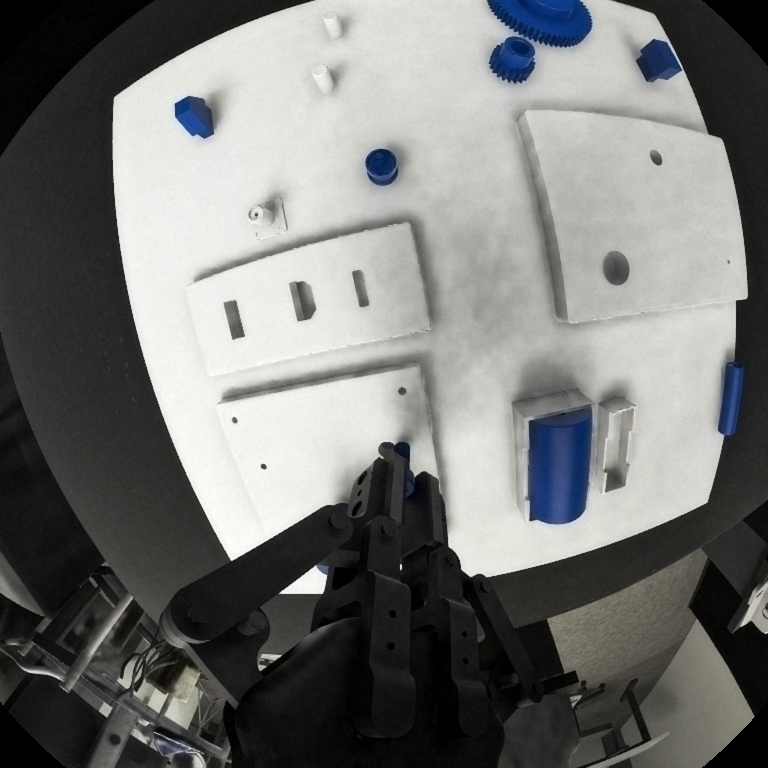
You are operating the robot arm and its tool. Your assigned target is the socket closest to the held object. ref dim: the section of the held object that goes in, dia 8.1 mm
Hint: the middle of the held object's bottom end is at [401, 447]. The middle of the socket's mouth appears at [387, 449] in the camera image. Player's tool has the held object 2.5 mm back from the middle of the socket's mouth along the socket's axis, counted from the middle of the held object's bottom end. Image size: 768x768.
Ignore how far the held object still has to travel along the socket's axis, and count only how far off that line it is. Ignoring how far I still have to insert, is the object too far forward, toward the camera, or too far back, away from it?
It's too far forward.

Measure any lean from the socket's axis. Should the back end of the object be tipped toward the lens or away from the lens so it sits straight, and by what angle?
Toward the lens, 13°

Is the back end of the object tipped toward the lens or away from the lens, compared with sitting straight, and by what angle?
Away from the lens, 13°
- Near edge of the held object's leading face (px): [402, 441]
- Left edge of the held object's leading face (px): [393, 446]
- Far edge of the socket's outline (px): [386, 457]
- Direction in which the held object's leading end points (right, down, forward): [0.08, -0.50, 0.86]
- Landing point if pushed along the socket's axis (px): [402, 445]
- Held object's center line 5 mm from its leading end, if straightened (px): [401, 452]
